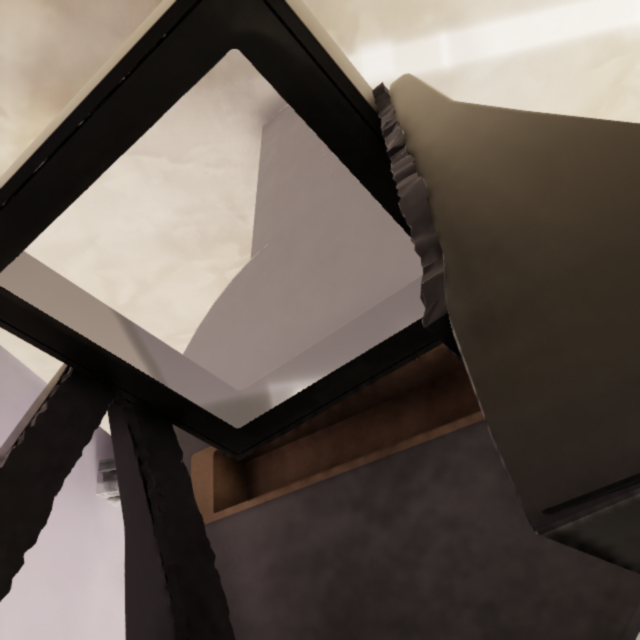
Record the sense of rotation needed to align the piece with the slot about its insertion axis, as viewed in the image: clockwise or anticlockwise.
clockwise
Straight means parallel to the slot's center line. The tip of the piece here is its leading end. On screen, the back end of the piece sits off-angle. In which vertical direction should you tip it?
Down
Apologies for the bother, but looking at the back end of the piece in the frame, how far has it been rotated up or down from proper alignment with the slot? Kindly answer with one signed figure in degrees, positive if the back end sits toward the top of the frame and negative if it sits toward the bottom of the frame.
+7.4°
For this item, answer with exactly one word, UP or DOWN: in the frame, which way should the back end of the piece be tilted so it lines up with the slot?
DOWN
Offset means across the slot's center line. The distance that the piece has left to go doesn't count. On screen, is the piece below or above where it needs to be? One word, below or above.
above
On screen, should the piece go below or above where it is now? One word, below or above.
below
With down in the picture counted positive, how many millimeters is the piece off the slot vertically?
-15.0 mm
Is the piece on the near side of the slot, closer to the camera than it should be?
Yes
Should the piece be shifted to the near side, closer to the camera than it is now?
No
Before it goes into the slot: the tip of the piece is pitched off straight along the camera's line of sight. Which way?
Toward the lens
